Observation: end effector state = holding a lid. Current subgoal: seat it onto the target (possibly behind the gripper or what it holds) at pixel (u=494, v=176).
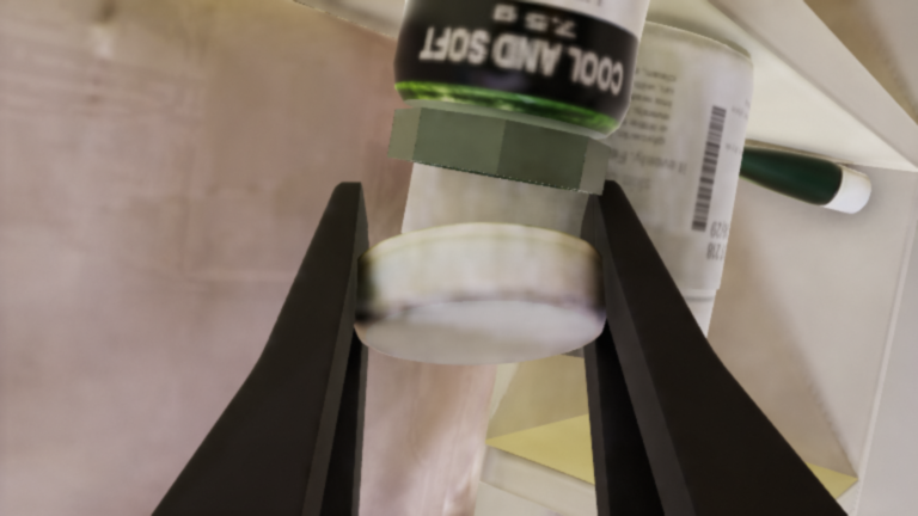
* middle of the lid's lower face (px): [478, 269]
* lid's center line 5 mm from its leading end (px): [479, 305]
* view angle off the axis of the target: 89.2°
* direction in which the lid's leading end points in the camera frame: [-0.02, -0.93, 0.36]
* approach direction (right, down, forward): [0.18, -0.98, -0.08]
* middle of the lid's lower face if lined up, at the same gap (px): [476, 272]
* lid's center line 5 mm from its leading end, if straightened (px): [471, 306]
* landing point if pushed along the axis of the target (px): [494, 176]

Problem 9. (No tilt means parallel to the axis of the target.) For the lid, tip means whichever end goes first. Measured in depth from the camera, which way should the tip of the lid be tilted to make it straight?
Toward the camera

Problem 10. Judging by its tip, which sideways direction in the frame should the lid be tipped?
Right
